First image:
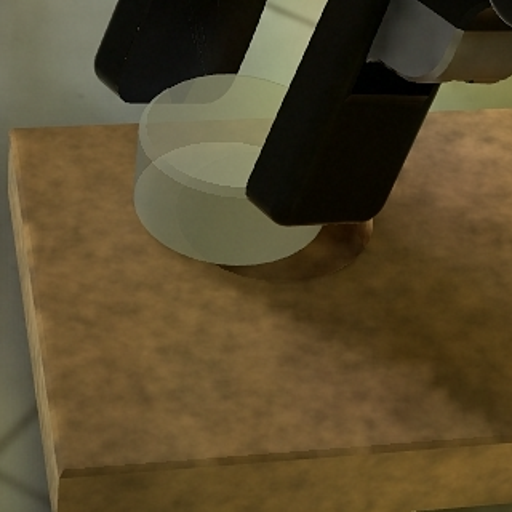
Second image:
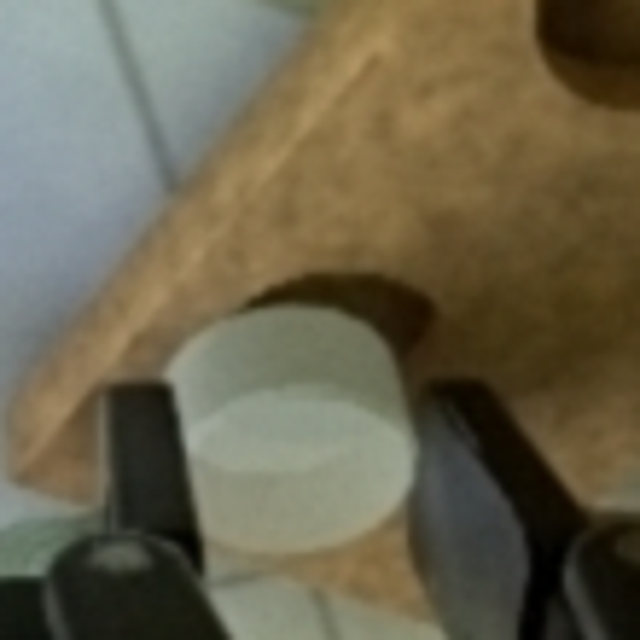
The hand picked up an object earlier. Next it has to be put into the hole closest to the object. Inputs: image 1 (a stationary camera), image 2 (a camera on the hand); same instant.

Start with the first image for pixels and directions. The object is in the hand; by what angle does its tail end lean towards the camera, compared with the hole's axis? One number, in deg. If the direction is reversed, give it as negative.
-1.4

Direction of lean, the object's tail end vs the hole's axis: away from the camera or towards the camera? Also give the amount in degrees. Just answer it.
away, 1.4°
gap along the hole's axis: 1 mm
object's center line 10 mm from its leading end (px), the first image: (236, 146)
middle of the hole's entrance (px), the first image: (275, 214)
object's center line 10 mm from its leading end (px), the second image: (290, 459)

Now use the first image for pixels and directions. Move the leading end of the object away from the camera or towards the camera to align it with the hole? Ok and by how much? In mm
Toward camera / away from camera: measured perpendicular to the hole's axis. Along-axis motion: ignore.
towards, 1 mm

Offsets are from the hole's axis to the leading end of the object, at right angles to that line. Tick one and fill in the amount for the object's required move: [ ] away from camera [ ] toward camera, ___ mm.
Toward camera, 1 mm
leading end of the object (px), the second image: (277, 393)
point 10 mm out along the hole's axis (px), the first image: (281, 160)
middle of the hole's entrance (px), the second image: (325, 363)
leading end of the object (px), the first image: (230, 201)
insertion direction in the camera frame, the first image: [-0.15, 0.75, 0.64]
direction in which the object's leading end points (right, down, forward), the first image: [-0.15, 0.77, 0.62]
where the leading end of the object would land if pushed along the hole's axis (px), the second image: (276, 389)

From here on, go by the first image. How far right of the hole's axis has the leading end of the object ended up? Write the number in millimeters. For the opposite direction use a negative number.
-6

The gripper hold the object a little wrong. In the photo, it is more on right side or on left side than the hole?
Left side
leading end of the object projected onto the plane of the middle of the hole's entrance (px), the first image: (230, 205)
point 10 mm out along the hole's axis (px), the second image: (341, 430)
